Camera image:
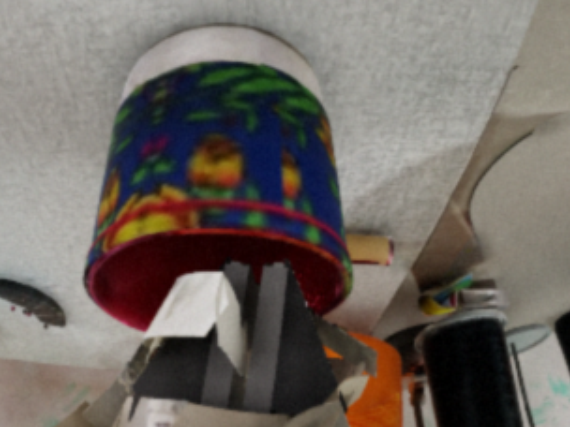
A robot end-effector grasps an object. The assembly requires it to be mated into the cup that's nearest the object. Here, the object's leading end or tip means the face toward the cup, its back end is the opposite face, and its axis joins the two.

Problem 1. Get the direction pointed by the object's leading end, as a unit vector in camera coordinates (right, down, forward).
[0.00, -0.77, 0.63]

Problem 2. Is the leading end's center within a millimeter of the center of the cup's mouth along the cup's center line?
no

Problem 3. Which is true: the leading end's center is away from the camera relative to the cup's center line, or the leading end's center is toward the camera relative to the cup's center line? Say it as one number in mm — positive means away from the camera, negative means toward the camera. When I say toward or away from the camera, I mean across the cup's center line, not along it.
-13.4

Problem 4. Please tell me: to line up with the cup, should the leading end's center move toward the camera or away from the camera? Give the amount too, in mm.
away, 13.4 mm

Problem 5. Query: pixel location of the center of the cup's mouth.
(217, 296)

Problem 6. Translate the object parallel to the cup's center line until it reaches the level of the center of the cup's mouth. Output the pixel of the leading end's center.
(245, 275)

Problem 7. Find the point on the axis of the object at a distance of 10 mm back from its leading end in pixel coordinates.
(247, 364)

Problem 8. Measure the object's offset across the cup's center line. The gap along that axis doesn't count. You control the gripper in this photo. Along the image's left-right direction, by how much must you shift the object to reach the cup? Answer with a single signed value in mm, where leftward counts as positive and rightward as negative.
+8.1 mm

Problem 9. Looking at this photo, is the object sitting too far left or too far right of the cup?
It's sitting too far right.

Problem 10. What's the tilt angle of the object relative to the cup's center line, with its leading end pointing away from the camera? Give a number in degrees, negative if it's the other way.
-5

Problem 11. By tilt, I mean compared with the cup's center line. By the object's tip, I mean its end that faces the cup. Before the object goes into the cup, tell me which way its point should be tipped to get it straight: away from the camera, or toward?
Away

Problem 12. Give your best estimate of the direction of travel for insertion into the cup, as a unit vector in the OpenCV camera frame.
[0.00, -0.72, 0.69]

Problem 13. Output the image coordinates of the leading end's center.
(246, 328)
